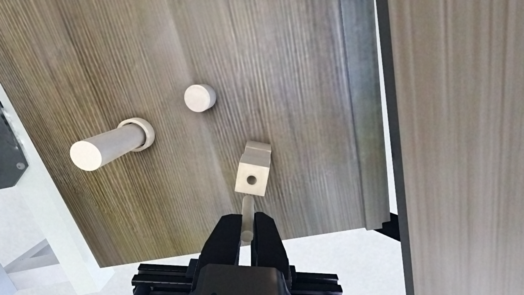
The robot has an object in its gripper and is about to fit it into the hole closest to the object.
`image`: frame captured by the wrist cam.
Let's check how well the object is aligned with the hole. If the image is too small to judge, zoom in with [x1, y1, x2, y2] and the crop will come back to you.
[190, 160, 290, 260]
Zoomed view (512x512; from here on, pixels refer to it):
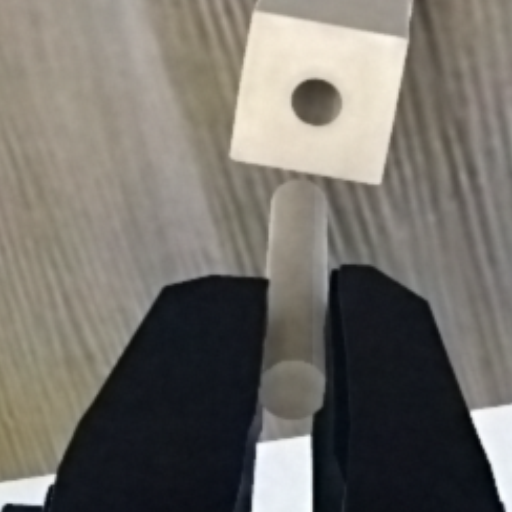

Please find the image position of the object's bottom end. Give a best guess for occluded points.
[298, 202]

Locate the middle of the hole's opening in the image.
[316, 102]

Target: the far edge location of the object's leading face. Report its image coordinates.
[294, 227]

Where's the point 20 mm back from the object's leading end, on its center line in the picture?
[296, 271]

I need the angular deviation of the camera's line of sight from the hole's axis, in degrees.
25

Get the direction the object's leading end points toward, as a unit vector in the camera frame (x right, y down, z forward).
[-0.04, -0.27, 0.96]

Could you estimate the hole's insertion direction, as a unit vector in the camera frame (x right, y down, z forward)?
[0.03, -0.29, 0.96]

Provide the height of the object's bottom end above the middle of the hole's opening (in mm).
32.9

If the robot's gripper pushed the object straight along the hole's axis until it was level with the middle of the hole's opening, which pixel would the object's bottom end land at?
[313, 112]

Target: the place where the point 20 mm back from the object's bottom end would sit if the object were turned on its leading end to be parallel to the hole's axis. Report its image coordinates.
[286, 274]

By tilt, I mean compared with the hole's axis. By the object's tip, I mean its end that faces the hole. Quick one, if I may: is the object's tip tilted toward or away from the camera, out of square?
Away

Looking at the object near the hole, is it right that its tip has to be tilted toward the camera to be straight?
Yes

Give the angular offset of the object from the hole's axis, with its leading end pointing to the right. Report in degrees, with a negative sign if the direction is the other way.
-4

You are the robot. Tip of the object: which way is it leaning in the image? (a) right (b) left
b

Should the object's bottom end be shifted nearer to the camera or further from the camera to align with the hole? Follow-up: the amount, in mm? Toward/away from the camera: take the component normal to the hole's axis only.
2.0 mm nearer

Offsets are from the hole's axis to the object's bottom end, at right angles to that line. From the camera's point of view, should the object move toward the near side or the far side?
Toward the near side.

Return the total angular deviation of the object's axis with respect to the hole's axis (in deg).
4
